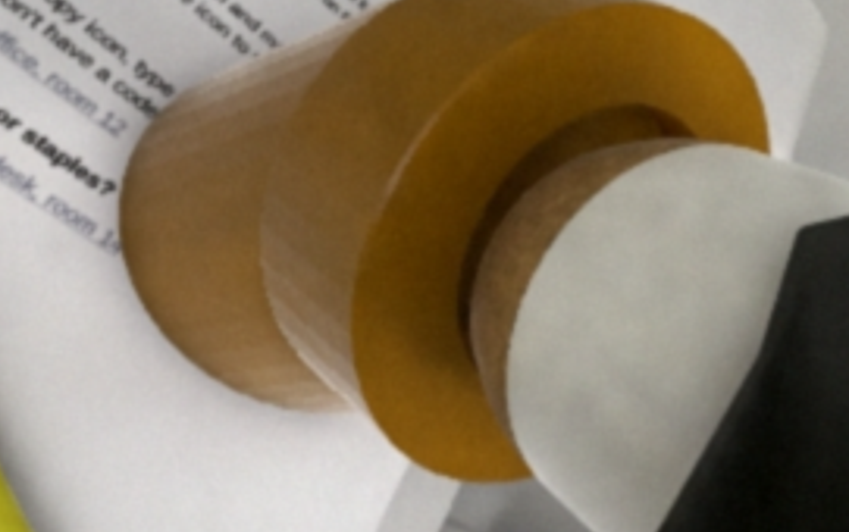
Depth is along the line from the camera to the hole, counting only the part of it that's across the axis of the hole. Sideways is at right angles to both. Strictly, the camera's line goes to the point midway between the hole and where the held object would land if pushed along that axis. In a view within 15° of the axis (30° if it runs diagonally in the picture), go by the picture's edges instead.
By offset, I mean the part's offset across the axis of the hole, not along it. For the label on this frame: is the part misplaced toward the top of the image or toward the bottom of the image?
Bottom
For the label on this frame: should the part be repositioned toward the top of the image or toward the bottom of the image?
Top
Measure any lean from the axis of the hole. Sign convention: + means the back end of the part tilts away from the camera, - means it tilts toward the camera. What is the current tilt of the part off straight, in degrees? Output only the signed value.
-12
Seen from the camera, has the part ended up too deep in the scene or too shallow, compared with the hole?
Too shallow
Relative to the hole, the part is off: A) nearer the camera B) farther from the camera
A
